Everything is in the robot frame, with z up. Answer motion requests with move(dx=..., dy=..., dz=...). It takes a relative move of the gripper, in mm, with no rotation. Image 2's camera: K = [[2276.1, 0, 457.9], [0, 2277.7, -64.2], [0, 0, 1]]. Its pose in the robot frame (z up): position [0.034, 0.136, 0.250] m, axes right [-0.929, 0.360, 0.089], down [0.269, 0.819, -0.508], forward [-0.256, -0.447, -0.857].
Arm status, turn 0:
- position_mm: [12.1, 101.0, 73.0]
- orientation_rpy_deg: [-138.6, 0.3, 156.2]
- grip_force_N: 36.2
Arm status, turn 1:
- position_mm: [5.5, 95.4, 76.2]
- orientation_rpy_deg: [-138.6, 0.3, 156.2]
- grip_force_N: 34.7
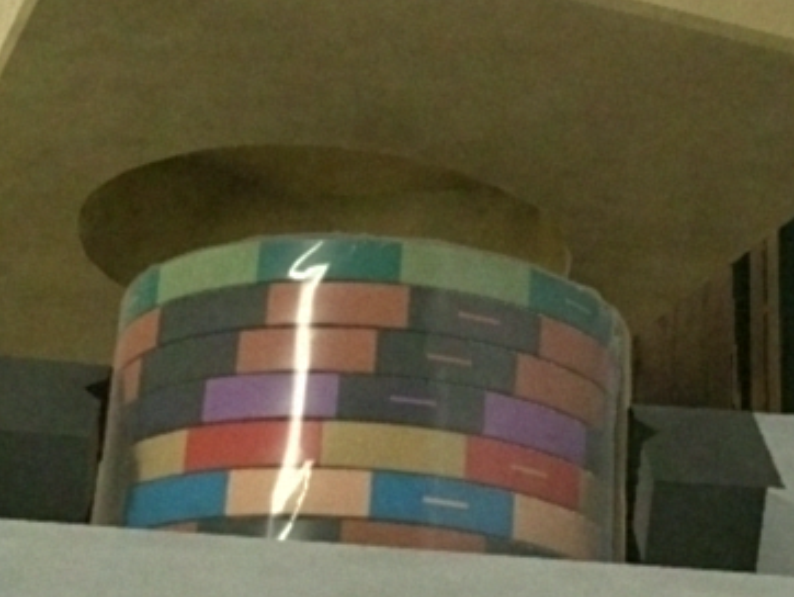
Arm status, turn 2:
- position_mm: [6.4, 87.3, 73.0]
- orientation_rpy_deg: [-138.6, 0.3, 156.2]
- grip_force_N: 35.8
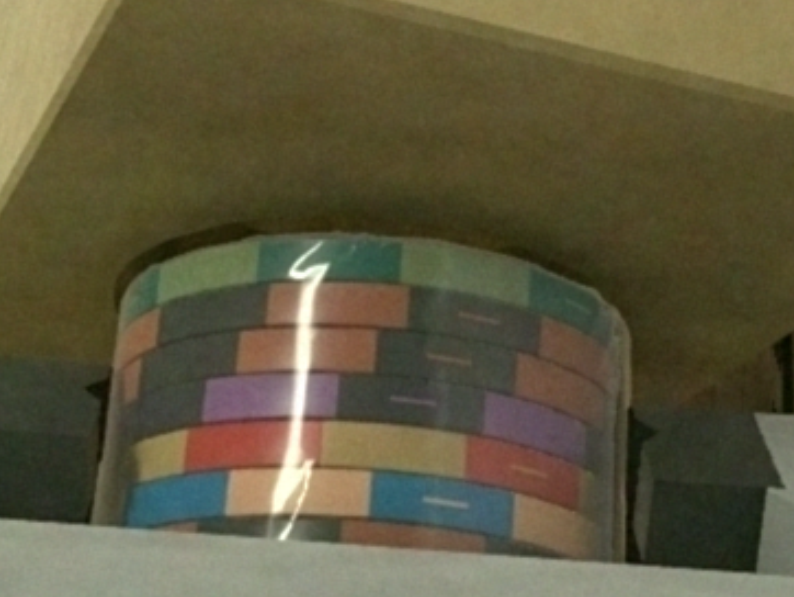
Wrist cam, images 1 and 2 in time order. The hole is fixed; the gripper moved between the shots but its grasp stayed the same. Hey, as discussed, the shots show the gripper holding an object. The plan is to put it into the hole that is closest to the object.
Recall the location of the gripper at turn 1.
[5.5, 95.4, 76.2]
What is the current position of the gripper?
[6.4, 87.3, 73.0]
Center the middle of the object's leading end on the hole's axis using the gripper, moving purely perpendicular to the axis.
move(dx=0.4, dy=-0.2, dz=-4.8)
